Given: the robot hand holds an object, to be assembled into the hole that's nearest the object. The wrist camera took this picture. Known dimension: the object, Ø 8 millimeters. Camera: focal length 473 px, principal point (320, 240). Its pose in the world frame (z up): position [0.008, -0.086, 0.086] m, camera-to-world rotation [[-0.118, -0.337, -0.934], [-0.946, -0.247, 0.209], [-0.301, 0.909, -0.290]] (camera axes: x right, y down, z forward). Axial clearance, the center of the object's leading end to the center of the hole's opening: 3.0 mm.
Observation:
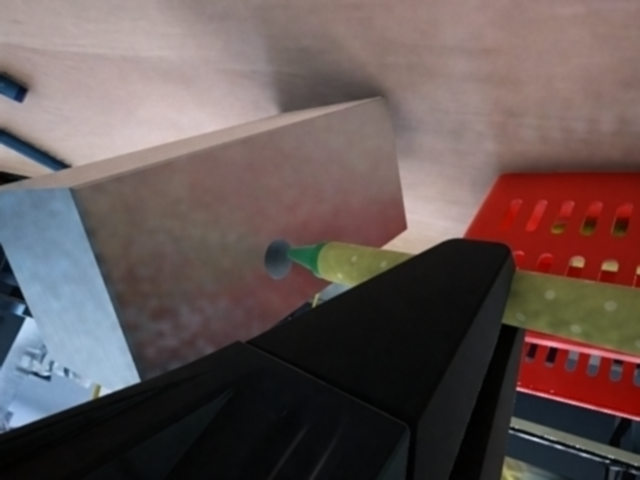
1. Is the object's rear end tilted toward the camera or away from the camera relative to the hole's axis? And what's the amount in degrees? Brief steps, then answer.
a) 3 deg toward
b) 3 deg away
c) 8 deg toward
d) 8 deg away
If it were straight, the object would be seen about 47° from end-on
It's seen about 39° from end-on
Its rear end leans 47 - 39 = 8° toward the camera, so its leading end points away from the camera
Answer: c
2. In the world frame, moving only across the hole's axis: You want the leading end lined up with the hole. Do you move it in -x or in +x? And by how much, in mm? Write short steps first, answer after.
Move down in the image ≈ 1.7 mm, along [-0.29, -0.16, 0.94]
Move away from the camera ≈ 0.0 mm, along [-0.82, -0.46, -0.33]
x: 1.7 × -0.29 + 0.0 × -0.82 = -0.5 mm
Answer: -x, 0.5 mm
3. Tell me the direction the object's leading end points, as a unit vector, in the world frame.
[-0.58, 0.81, -0.11]
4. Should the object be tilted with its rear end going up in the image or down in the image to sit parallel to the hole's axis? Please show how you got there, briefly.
Leading end at (289, 252)
50 mm back along its center line: (499, 294)
If it were straight, that would be at (519, 273)
The difference has a component of 21.7 px down in the image
At about 6.55 px/mm, that's 21.7 / 6.55 = 3.3 mm
Its rear end leans asin(3.3 / 50) = 4° that way, so its leading end points up in the image
Answer: Up
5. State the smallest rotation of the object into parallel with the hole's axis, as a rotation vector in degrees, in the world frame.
[5, 3, -6]
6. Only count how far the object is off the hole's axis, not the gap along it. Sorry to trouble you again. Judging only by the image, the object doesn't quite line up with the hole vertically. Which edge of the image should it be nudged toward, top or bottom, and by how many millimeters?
Bottom, 1.7 mm
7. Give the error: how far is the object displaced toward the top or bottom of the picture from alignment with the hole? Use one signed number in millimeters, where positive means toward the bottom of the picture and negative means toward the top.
-1.7 mm
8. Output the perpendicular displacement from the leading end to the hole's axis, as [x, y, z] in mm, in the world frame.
[-0.5, -0.3, 1.6]
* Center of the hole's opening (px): (279, 258)
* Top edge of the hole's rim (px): (281, 238)
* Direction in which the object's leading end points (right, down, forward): [-0.67, -0.10, 0.74]
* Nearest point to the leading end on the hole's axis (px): (288, 259)
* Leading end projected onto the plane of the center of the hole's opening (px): (279, 251)
